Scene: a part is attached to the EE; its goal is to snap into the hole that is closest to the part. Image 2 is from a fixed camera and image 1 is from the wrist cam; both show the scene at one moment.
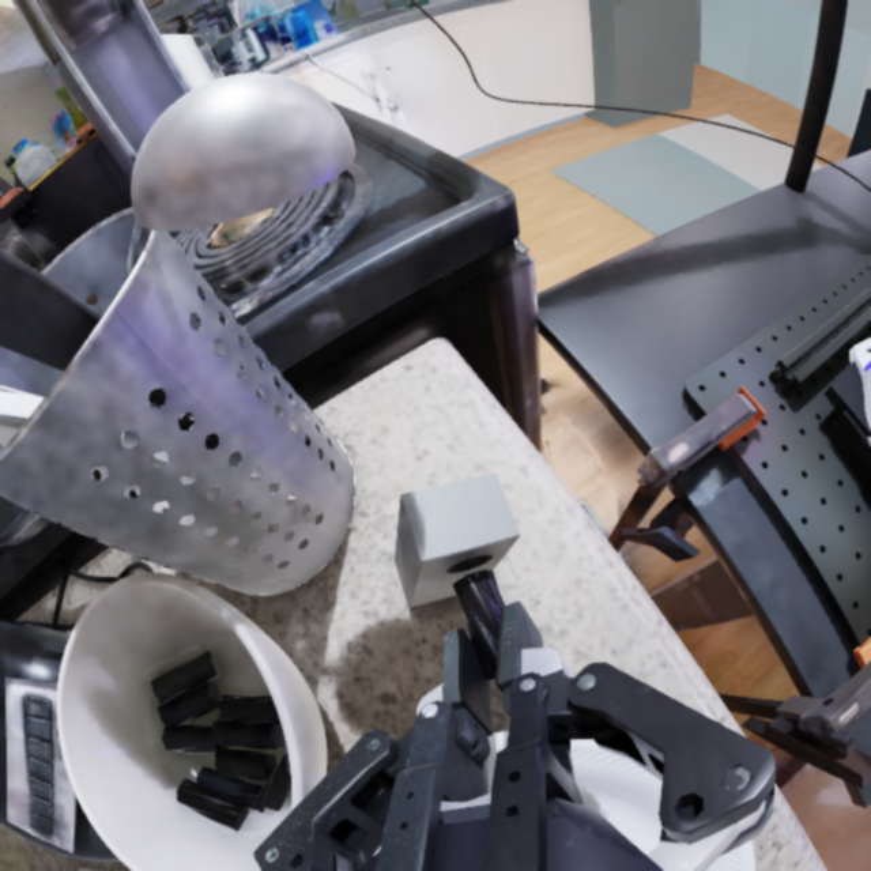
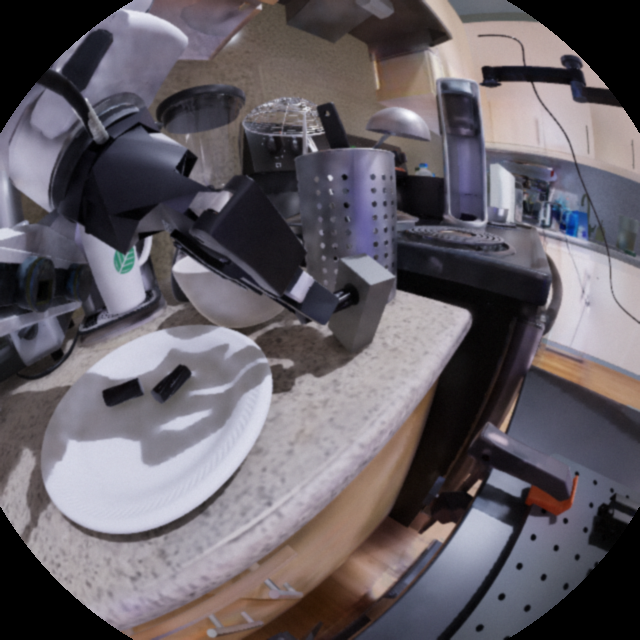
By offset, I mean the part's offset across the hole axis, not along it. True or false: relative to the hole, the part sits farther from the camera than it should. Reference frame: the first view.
True
